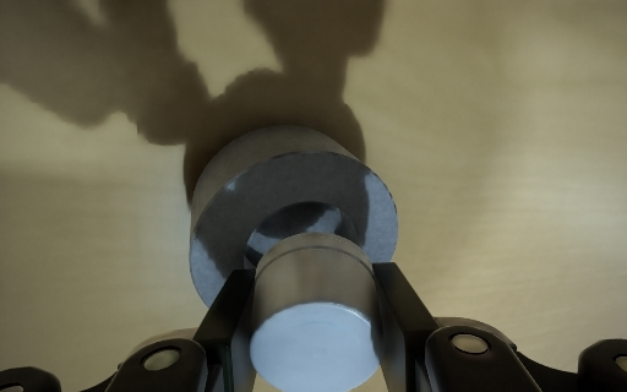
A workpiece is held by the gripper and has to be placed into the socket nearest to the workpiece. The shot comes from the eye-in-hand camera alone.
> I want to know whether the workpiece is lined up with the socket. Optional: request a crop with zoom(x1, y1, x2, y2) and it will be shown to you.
zoom(140, 100, 430, 390)
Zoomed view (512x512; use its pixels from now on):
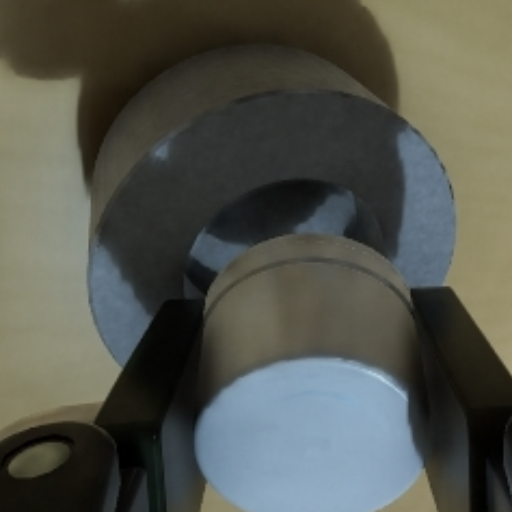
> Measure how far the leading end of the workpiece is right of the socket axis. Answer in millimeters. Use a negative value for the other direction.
0
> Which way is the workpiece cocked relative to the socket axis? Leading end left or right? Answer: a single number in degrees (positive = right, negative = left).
+15
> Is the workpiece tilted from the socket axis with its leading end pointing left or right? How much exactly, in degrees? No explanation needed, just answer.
Right, 15°
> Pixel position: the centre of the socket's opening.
(288, 272)
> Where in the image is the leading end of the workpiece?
(308, 322)
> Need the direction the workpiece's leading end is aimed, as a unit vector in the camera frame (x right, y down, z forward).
[-0.02, -0.43, 0.90]
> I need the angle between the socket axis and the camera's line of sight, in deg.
38°
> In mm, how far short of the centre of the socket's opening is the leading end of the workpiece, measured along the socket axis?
13 mm
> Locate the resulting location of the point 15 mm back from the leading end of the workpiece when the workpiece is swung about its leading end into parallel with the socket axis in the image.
(341, 393)
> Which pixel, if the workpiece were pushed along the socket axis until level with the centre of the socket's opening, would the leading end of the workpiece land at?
(286, 274)
